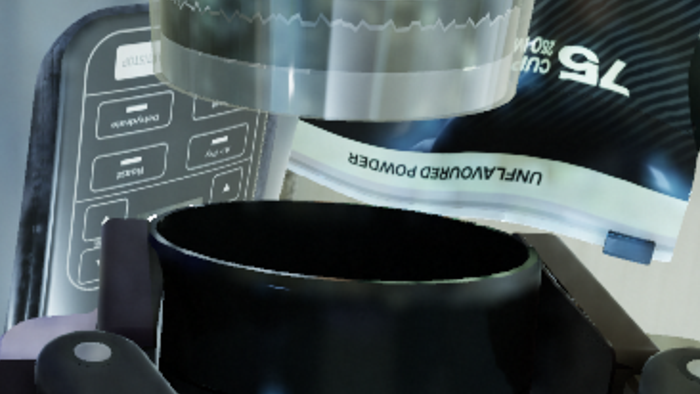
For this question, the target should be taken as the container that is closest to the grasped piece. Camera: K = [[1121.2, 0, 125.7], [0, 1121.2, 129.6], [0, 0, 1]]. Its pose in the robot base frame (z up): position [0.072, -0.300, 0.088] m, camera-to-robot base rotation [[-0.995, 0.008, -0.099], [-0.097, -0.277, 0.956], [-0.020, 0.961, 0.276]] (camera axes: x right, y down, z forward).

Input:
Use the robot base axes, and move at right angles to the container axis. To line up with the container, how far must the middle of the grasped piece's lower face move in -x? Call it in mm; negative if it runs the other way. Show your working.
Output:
Move right ≈ -2.6 mm, along [-0.96, -0.29, 0.00]
Move away from the camera ≈ 0.5 mm, along [-0.29, 0.96, 0.00]
x: -2.6 × -0.96 + 0.5 × -0.29 = 2.4 mm
Answer: -2.4

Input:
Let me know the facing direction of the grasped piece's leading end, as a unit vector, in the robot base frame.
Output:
[-0.03, 0.16, -0.99]

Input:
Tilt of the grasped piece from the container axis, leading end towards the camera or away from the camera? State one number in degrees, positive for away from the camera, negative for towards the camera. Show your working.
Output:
Leading end at (337, 234)
10 mm back along its center line: (333, 303)
If it were straight, that would be at (332, 299)
The difference has a component of 4.6 px towards the camera
At about 2.87 px/mm, that's 4.6 / 2.87 = 1.6 mm
Its tail end leans asin(1.6 / 10) = 9° that way, so its leading end points away from the camera
Answer: 9

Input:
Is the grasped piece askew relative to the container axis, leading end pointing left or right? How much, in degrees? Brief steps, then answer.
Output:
Leading end at (337, 234)
10 mm back along its center line: (333, 303)
If it were straight, that would be at (332, 299)
The difference has a component of 1.0 px right
At about 7.1 px/mm, that's 1.0 / 7.1 = 0.1 mm
Its tail end leans asin(0.1 / 10) = 1° that way, so its leading end points left
Answer: 1° left

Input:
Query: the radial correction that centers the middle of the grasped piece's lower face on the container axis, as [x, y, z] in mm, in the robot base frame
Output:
[2.4, 1.2, 0.0]

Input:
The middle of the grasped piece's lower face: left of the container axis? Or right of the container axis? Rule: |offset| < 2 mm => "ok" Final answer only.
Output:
Right

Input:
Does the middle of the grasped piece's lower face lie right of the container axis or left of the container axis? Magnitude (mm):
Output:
2.6 mm right
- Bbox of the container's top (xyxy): [152, 38, 516, 121]
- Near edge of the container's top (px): (324, 120)
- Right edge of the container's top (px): (517, 85)
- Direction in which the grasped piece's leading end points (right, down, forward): [0.04, -0.99, -0.12]
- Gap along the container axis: 23.1 mm
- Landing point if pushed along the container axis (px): (349, 75)
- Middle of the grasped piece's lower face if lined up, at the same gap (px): (318, 232)
